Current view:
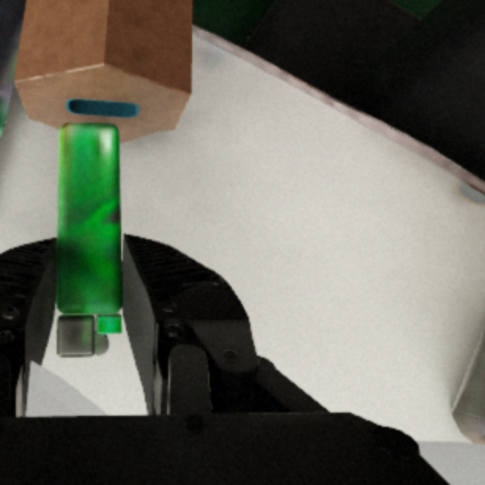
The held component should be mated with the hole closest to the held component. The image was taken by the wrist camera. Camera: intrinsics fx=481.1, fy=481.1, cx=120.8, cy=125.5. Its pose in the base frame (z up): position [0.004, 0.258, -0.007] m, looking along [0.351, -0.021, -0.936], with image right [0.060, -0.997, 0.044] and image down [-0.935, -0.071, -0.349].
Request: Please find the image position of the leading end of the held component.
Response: (89, 124)
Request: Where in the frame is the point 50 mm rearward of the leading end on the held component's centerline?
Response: (87, 259)
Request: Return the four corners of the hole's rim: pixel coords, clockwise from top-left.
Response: (67, 98), (137, 103), (134, 117), (69, 113)
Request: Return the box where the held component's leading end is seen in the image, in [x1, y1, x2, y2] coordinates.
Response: [61, 120, 116, 128]
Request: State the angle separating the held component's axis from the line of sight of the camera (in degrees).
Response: 74°
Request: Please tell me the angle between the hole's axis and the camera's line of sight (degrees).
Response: 68°
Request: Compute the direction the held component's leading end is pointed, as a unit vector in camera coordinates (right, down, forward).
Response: [0.00, -0.96, 0.28]
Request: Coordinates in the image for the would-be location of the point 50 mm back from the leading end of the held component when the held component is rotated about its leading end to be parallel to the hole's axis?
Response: (77, 258)
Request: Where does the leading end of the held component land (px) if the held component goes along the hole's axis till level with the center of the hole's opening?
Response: (90, 110)
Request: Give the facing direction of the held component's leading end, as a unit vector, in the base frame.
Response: [1.00, 0.07, 0.07]
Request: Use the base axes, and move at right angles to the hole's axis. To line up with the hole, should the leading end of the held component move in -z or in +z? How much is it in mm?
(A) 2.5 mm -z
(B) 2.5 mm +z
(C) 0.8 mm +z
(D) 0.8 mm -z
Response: B
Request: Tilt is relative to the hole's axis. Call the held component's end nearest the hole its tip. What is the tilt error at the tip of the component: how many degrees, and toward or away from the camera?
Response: 4° toward the camera
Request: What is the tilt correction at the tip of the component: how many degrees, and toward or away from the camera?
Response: 4° away from the camera
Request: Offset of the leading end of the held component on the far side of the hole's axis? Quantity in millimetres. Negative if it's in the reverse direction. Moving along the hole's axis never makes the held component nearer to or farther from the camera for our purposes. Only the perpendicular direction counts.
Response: 2.7
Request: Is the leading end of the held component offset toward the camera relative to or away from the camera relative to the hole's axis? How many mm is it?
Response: Away, 2.7 mm
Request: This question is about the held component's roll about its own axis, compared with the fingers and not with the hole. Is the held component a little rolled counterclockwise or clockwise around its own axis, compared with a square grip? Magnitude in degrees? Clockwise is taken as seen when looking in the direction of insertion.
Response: Clockwise, 2°
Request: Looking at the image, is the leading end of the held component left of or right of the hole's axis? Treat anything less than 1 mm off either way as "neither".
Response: Left
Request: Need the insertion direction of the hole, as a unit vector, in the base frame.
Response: [1.00, 0.00, 0.00]
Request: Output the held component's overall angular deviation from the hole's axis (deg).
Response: 6°
